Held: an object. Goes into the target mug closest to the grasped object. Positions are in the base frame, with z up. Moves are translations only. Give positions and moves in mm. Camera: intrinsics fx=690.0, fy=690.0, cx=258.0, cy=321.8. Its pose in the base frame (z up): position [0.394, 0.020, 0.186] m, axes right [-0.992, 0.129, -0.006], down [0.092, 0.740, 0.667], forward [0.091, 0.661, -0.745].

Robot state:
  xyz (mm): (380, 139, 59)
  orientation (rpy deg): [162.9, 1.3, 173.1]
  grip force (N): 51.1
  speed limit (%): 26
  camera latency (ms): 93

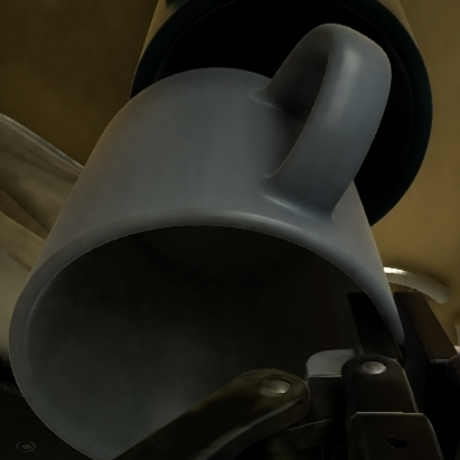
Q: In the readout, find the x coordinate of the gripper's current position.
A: 380 mm

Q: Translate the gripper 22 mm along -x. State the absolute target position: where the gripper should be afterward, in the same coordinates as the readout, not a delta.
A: (358, 139, 59)

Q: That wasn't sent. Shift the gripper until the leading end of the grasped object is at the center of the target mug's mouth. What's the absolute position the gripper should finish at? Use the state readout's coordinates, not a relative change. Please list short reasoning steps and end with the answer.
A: Now at (380, 139, 59)
Move by (-20, -9, -8)
x: 380 - 20 = 360
y: 139 - 9 = 130
z: 59 - 8 = 51
Answer: (360, 130, 51)
